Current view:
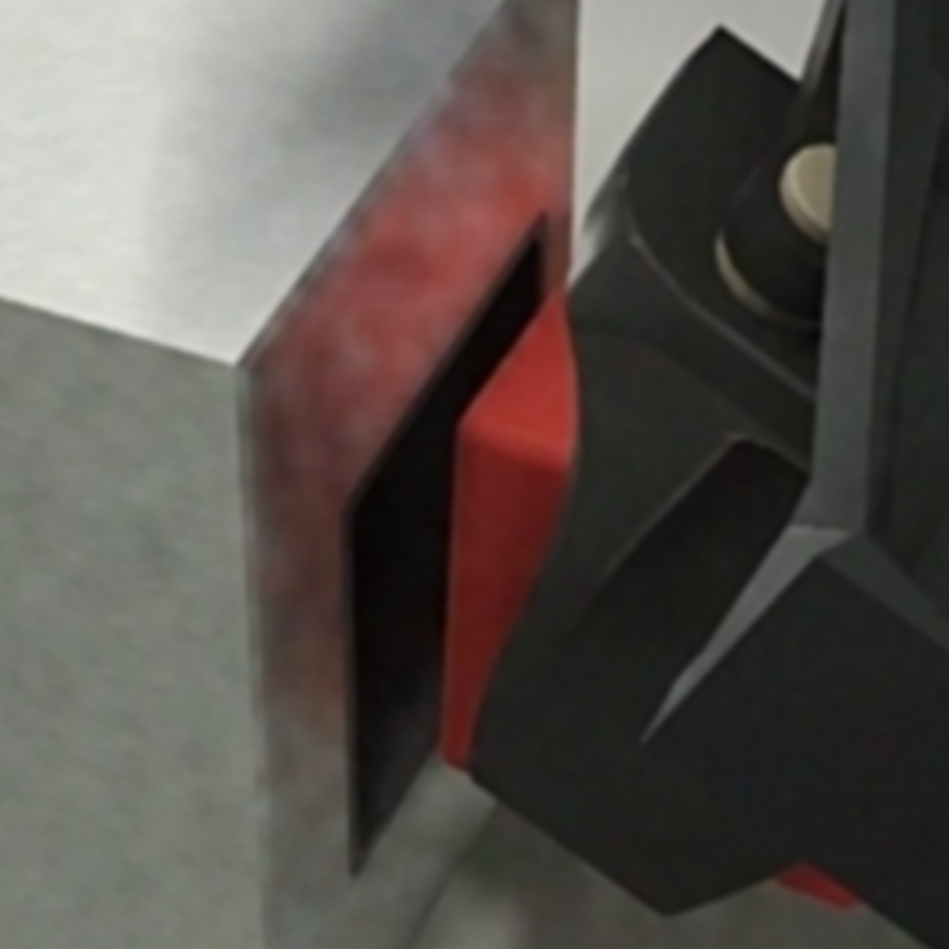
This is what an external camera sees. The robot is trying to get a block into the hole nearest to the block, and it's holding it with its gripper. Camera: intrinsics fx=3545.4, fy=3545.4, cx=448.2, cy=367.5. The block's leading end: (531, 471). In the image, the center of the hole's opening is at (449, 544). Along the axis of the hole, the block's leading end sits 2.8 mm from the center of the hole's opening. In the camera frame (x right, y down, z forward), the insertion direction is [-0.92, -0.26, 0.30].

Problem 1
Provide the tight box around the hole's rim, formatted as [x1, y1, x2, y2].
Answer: [350, 229, 539, 859]
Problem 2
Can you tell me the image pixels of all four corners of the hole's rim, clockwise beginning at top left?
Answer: (539, 229), (531, 570), (358, 859), (350, 512)
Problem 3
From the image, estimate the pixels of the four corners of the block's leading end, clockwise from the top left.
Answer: (630, 175), (600, 514), (433, 770), (450, 421)
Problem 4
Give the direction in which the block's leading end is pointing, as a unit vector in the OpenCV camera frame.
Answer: [-0.91, -0.29, 0.30]
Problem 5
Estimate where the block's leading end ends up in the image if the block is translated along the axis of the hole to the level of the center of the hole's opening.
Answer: (500, 462)
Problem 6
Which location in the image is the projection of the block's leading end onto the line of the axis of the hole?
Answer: (481, 553)
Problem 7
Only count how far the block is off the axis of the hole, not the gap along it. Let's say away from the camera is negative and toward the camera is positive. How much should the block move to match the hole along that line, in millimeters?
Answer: +7.6 mm
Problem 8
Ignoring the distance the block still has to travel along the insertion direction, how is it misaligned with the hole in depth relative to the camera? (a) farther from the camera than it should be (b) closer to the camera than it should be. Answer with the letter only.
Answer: a
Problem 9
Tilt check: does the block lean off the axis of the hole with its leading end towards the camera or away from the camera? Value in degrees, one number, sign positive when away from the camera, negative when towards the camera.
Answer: 0
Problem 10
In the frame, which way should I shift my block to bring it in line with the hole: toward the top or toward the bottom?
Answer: bottom
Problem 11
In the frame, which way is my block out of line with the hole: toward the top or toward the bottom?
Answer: top
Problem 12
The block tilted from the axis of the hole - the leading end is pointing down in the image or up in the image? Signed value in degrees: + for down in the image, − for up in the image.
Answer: -2
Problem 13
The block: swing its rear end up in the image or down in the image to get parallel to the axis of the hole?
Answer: up
